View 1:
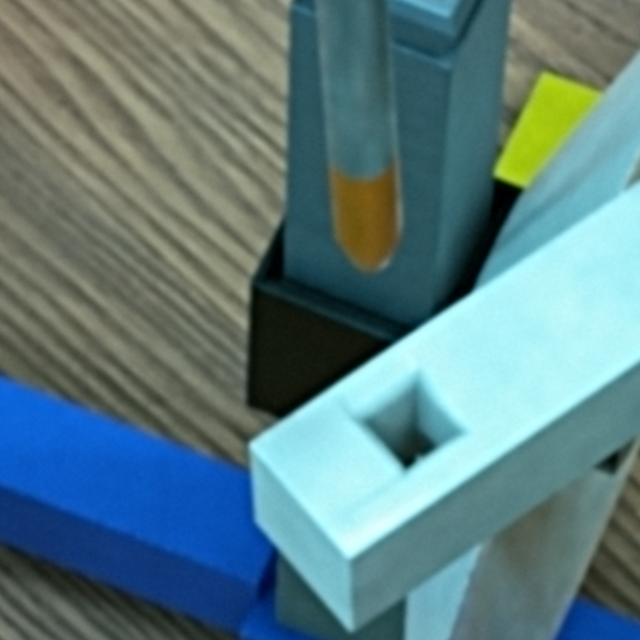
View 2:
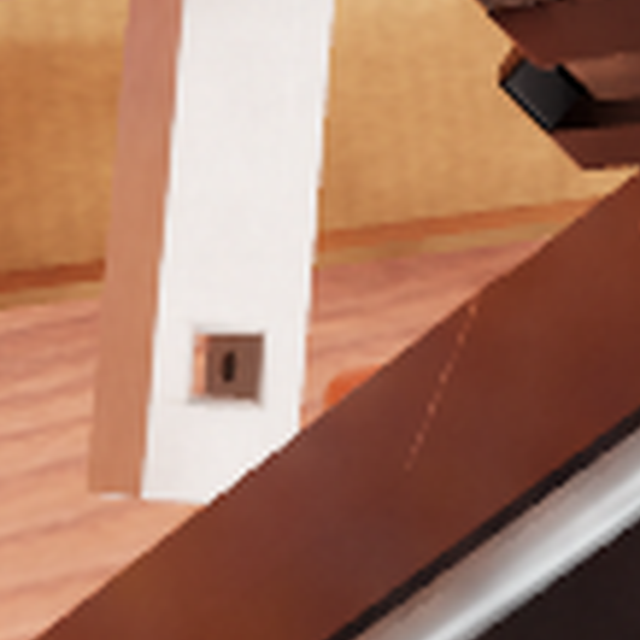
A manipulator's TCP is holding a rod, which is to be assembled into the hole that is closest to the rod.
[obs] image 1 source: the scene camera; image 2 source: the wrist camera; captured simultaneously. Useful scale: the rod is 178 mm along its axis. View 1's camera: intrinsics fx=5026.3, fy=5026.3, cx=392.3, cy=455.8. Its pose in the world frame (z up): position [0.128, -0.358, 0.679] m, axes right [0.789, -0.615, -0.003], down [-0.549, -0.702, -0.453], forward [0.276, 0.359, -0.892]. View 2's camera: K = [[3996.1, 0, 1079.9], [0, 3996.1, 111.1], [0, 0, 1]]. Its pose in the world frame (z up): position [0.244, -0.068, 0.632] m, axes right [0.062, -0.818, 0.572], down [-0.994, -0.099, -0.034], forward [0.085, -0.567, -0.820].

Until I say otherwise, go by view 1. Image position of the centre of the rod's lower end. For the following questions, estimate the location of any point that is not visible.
(370, 260)
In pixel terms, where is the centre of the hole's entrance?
(411, 422)
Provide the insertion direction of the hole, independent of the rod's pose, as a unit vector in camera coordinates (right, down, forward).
[0.00, 0.45, 0.89]
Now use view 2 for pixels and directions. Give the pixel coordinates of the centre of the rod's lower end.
(339, 401)
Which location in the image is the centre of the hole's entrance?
(227, 364)
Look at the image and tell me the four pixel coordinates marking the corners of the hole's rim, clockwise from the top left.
(196, 325), (264, 330), (258, 403), (190, 399)
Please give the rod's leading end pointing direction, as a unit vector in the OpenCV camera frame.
[-0.47, 0.09, 0.88]
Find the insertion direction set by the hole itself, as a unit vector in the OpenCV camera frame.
[-0.57, 0.03, 0.82]
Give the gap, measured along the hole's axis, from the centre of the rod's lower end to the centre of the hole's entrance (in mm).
28.0 mm
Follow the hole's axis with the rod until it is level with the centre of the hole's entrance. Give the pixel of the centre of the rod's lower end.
(204, 393)
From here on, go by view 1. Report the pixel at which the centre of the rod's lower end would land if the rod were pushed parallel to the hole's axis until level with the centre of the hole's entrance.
(373, 423)
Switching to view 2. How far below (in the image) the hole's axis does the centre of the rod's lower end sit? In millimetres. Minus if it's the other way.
2.6
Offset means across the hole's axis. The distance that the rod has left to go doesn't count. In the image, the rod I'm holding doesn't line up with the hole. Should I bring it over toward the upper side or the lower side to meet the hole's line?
upper
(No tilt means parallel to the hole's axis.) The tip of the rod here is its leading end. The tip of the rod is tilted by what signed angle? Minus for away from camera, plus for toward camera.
-6.8°
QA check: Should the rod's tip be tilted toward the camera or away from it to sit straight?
The tip should be tilted 6.8° toward the camera.
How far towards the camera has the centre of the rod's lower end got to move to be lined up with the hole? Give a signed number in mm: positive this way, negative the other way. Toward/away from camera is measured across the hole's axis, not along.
-2.0
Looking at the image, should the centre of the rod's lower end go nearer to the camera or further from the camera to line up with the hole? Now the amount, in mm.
Further, 2.0 mm
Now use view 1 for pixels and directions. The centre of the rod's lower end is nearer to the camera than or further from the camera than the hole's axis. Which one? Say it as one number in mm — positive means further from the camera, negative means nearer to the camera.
0.0
